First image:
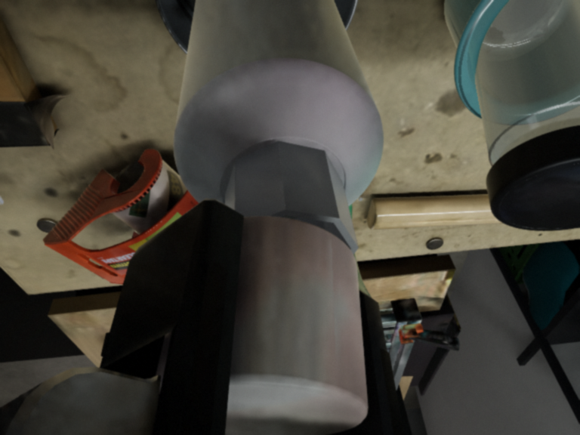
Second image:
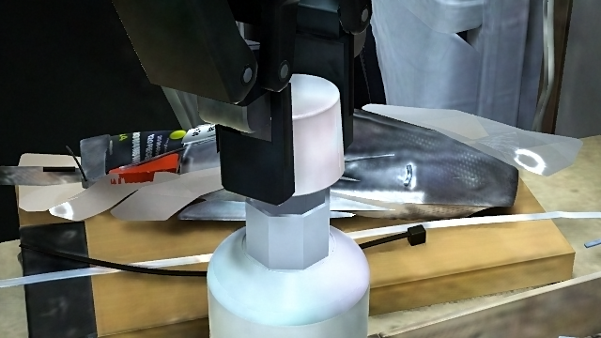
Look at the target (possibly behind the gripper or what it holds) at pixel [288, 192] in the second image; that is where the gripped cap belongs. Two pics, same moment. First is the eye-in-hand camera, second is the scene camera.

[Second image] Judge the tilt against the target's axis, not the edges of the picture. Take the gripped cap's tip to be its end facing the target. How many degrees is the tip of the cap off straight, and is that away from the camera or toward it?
6°, toward the camera

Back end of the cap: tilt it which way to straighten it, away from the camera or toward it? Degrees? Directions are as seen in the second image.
Toward the camera, 6°

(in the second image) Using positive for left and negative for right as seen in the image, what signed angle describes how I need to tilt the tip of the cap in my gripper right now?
4°

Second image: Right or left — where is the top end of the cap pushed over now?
It is pushed over to the left.

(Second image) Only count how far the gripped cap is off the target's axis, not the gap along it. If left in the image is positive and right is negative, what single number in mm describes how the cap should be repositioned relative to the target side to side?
+1.0 mm

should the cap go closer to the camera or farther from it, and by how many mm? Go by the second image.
closer to the camera, 4.9 mm

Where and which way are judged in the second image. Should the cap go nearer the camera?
Yes

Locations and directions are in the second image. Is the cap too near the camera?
No
